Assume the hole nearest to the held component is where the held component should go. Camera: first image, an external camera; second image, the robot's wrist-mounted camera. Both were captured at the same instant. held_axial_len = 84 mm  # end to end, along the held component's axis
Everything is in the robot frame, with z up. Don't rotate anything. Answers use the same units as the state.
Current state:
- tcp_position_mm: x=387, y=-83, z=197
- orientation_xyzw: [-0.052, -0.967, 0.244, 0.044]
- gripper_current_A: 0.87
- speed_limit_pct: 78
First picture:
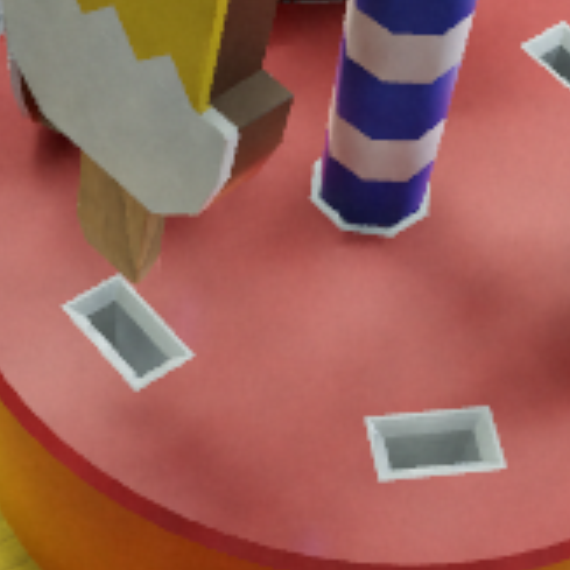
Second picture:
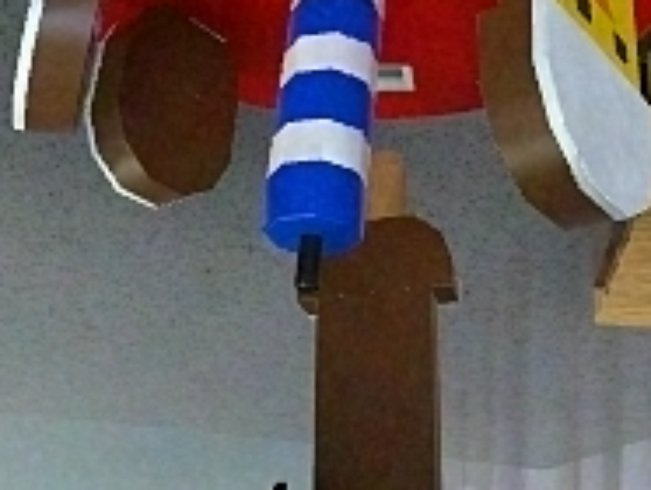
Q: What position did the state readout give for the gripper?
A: x=387, y=-83, z=197

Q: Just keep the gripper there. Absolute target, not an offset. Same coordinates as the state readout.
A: x=387, y=-83, z=197

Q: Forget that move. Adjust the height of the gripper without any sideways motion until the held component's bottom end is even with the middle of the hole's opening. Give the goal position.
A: x=387, y=-83, z=182
